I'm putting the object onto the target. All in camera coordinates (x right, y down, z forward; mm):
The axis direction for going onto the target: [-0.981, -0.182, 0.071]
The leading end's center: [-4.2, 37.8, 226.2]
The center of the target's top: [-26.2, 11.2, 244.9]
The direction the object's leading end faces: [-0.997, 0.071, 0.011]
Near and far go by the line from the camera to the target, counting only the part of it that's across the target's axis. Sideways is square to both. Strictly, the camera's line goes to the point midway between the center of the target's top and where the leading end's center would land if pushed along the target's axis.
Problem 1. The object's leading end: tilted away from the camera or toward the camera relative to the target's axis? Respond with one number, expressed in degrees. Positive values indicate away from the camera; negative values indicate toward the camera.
-1.7
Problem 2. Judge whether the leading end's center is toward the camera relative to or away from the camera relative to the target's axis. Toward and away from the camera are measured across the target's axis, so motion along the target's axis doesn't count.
toward
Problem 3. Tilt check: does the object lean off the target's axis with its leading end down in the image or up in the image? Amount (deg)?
down, 14.8°
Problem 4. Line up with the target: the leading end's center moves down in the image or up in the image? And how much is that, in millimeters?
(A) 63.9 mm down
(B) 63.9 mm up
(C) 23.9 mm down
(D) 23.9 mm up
D
